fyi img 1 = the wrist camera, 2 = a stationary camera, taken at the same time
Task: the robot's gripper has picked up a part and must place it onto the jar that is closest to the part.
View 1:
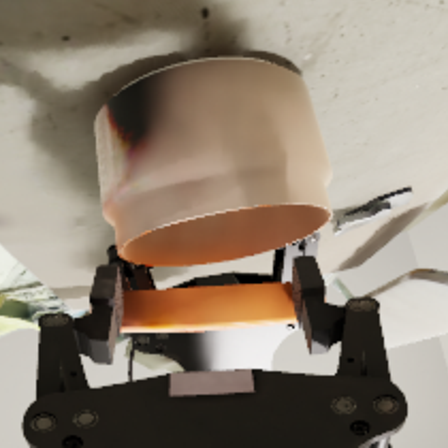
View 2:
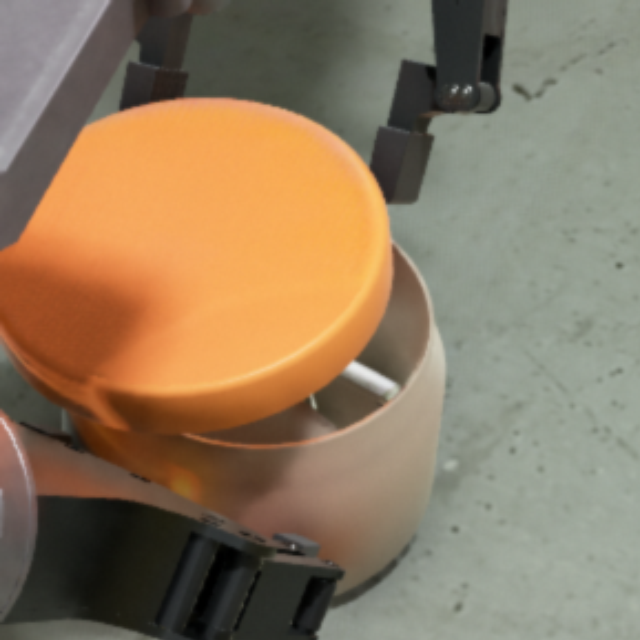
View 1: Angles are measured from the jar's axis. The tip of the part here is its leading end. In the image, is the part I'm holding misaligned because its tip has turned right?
Yes
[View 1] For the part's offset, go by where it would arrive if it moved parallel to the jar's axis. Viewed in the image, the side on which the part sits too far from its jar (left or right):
Left
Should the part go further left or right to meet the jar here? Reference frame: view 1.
right
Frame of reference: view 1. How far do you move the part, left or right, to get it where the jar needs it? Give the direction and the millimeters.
11.1 mm right
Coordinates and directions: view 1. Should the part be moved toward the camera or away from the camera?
toward the camera
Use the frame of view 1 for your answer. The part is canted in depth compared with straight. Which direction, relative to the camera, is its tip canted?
Toward the camera
